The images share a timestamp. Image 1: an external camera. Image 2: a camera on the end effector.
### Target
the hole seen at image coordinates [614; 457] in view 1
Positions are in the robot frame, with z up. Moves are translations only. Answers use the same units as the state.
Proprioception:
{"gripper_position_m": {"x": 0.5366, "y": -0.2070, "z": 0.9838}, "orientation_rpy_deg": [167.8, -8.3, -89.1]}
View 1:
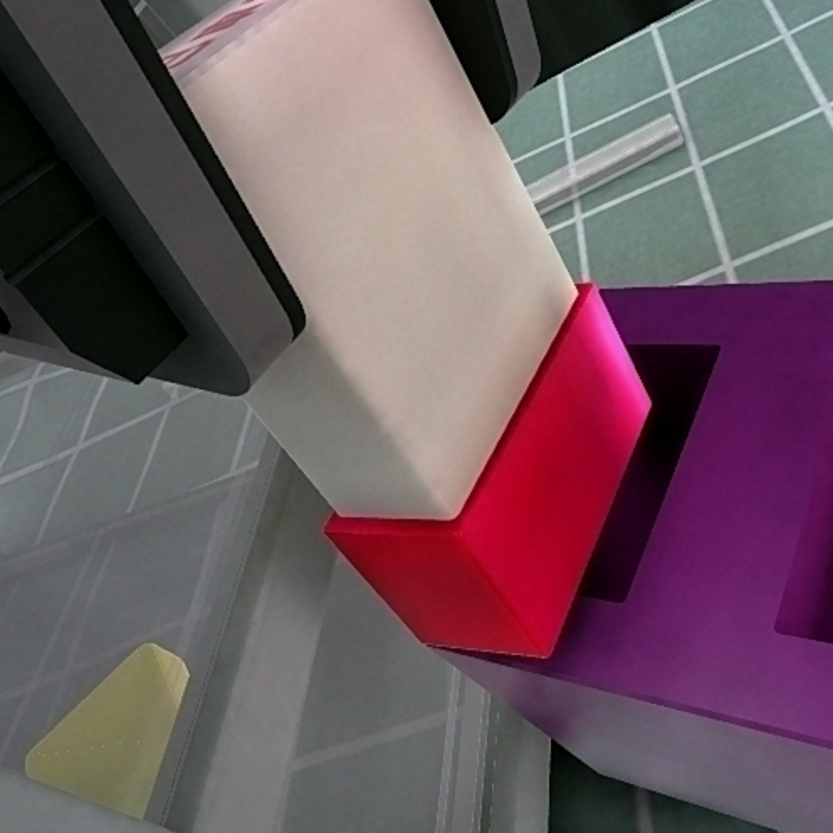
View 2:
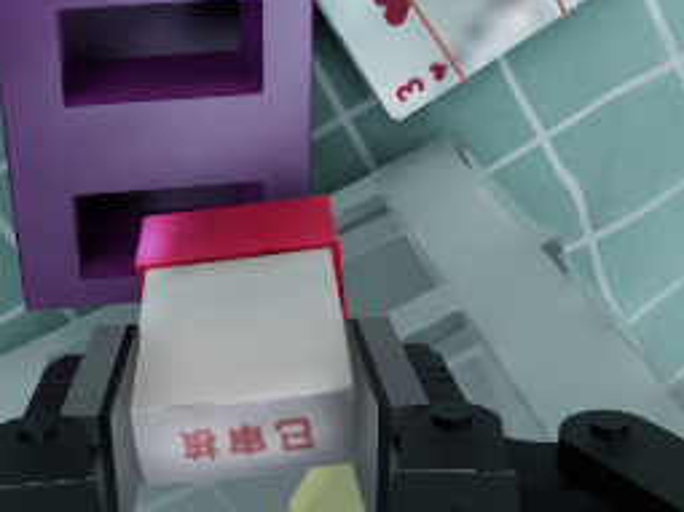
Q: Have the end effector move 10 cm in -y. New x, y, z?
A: {"x": 0.5366, "y": -0.3070, "z": 0.9838}
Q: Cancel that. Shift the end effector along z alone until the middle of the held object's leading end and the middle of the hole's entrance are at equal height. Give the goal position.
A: {"x": 0.5366, "y": -0.2070, "z": 0.9759}
